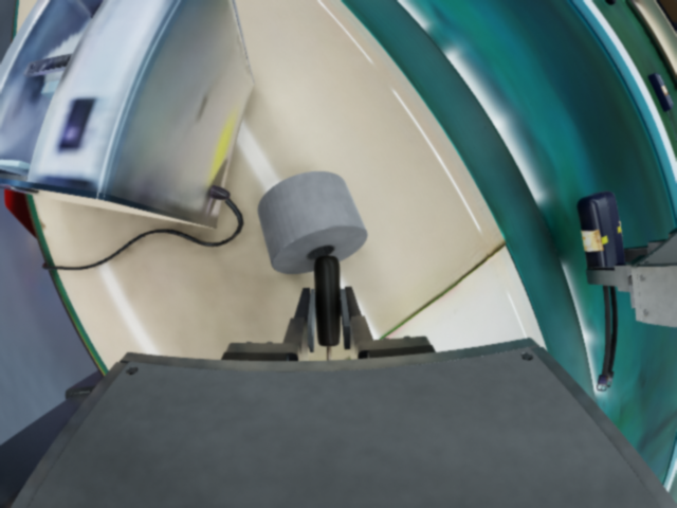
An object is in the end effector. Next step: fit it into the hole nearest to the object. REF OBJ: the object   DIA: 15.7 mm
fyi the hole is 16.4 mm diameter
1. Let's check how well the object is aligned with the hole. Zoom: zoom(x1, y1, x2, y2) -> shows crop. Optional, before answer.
zoom(250, 200, 400, 350)
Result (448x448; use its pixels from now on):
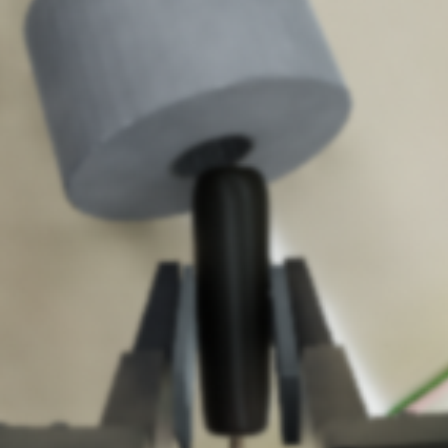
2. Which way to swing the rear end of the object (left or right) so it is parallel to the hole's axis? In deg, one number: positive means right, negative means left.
+18
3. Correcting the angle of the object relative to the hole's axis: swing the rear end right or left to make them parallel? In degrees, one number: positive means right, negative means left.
+18
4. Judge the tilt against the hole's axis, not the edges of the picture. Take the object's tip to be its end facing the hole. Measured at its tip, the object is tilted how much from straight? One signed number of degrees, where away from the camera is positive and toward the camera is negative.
-12°
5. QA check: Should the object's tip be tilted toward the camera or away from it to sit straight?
The tip should be tilted 12° away from the camera.
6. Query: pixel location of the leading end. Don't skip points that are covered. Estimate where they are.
[229, 168]
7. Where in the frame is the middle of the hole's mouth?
[212, 157]
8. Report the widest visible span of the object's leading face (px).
66
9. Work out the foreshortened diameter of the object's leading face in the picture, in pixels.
10
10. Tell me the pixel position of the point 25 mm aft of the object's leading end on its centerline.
[232, 293]
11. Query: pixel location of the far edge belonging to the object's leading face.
[233, 173]
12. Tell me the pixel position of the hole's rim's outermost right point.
[251, 143]
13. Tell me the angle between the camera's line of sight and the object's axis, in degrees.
82
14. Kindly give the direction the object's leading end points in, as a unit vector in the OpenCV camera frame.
[-0.03, -0.99, 0.16]
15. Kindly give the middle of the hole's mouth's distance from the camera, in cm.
18.0 cm
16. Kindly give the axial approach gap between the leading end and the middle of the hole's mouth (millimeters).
2.7
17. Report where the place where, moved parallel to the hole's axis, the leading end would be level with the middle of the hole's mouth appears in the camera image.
[225, 157]
